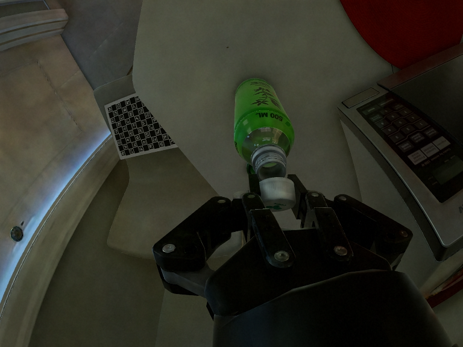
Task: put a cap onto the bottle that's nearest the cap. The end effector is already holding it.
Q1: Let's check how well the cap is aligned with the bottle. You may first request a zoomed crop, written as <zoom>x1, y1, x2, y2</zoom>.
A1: <zoom>210, 140, 310, 240</zoom>
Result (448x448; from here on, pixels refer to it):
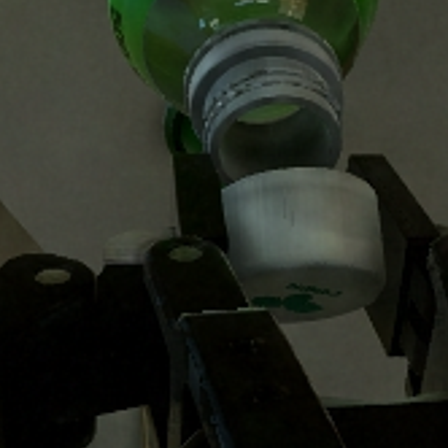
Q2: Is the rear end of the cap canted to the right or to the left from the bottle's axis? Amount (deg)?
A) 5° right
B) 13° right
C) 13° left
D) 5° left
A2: D
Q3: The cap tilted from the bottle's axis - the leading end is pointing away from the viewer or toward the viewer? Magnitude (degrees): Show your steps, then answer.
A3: Leading end at (291, 204)
10 mm back along its center line: (296, 257)
If it were straight, that would be at (299, 245)
The difference has a component of 14.9 px away from the viewer
At about 4.11 px/mm, that's 14.9 / 4.11 = 3.6 mm
Its rear end leans asin(3.6 / 10) = 21° that way, so its leading end points toward the viewer
So: Toward, 21°
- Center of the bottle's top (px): (276, 150)
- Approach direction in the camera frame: [0.03, -0.63, 0.77]
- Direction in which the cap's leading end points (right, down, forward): [0.02, -0.88, 0.48]
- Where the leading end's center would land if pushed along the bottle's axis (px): (281, 149)
